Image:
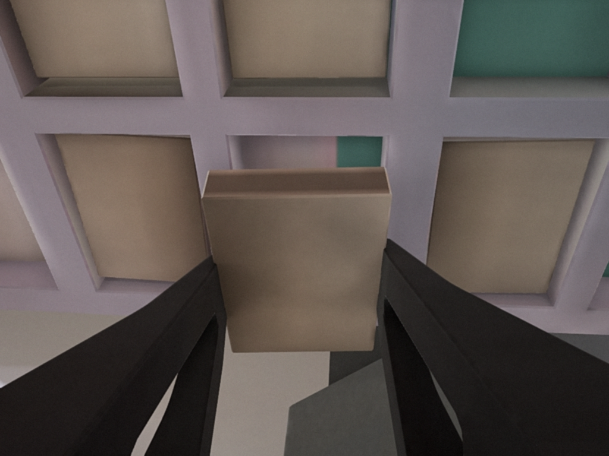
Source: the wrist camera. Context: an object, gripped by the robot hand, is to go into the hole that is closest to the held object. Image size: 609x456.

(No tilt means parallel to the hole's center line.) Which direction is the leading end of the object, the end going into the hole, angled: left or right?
left
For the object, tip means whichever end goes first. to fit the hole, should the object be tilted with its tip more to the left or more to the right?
right
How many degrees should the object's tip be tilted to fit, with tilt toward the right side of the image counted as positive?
5°
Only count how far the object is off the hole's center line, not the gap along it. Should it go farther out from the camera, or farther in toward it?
Farther out from the camera, 5 mm.
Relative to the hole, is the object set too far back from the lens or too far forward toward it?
Too far forward toward the lens, 5 mm.
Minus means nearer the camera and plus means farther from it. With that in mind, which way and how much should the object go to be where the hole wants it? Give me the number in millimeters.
+5 mm
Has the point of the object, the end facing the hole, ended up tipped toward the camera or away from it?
Toward the camera
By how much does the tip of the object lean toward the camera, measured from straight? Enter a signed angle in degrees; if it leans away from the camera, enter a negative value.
4°
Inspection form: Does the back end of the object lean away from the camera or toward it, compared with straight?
The back end leans 4° away from the camera.
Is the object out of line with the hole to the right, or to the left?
left
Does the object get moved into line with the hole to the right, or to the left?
right
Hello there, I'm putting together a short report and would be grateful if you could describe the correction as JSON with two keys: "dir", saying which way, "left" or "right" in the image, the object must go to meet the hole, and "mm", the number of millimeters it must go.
{"dir": "right", "mm": 2}
